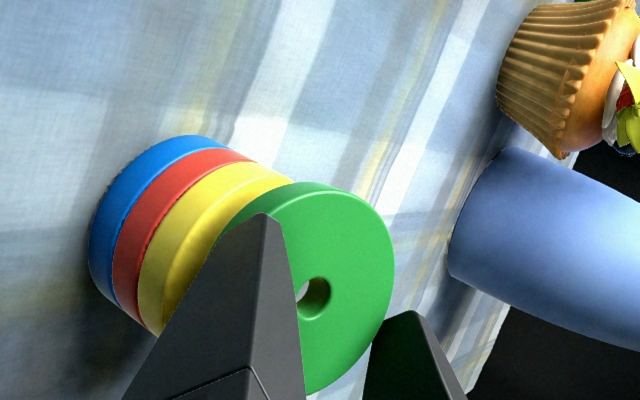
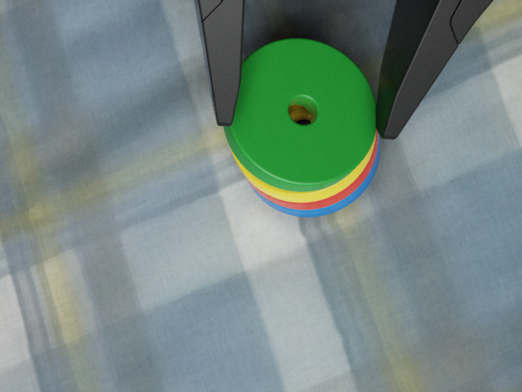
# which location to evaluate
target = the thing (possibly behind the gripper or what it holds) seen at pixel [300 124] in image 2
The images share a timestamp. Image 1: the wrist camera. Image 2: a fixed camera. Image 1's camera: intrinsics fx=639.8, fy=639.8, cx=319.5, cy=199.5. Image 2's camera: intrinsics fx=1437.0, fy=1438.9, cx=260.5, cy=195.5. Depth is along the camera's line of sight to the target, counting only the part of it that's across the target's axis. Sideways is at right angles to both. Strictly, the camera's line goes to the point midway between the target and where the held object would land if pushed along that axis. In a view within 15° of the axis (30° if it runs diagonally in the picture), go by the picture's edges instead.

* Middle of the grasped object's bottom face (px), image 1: (291, 284)
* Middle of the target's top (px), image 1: (243, 268)
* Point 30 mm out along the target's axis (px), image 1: (356, 341)
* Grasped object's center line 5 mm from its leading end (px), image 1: (305, 293)
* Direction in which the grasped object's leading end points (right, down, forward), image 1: [-0.59, -0.24, 0.77]
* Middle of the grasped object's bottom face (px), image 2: (296, 118)
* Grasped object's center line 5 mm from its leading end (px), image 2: (300, 113)
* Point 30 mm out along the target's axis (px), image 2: (285, 88)
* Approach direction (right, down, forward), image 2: [0.16, 0.28, 0.95]
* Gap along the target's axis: 0.0122 m
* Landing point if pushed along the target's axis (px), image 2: (302, 132)
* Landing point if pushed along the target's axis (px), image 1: (248, 257)
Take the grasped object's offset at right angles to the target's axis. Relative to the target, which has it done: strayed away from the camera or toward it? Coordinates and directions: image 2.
toward
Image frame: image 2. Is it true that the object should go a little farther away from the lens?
Yes
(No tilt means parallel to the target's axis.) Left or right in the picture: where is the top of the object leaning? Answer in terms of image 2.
Right
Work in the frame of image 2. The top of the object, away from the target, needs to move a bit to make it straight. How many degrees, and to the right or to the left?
19° to the left
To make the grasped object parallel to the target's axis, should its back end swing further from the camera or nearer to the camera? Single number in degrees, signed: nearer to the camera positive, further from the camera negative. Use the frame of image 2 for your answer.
-9
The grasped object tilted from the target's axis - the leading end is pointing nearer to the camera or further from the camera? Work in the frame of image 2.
Further
